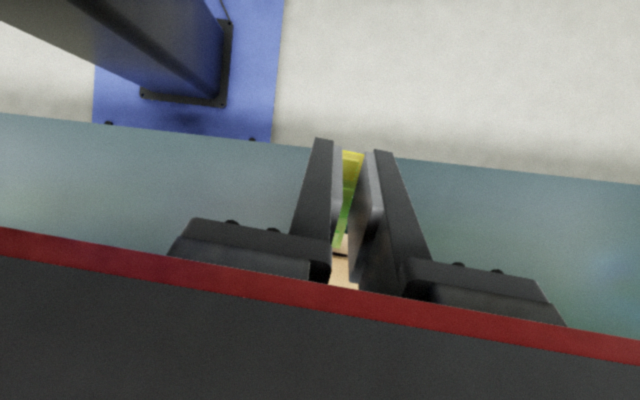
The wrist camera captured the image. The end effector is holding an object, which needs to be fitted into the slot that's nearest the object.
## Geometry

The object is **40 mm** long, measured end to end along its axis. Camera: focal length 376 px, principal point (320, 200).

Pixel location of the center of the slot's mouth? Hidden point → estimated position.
(334, 253)

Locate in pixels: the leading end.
(328, 247)

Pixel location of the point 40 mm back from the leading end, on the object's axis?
(353, 153)

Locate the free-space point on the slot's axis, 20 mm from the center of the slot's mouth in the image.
(345, 202)

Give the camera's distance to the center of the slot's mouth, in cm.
14.4 cm

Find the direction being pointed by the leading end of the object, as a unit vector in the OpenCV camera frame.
[-0.19, 0.84, 0.51]

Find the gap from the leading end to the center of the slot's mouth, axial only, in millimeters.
1 mm

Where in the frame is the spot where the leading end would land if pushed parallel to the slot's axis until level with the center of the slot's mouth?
(327, 250)

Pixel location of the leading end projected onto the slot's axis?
(335, 250)

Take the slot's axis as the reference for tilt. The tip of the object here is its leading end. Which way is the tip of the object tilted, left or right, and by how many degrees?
Left, 3 degrees

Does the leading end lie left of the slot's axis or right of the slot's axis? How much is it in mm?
Left, 3 mm

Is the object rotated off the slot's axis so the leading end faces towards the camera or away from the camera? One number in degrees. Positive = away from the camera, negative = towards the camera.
+25

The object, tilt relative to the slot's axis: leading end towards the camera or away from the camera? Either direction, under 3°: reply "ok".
Away

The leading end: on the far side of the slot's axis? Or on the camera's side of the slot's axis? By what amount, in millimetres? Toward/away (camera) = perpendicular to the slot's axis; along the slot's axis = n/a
Far side, 2 mm
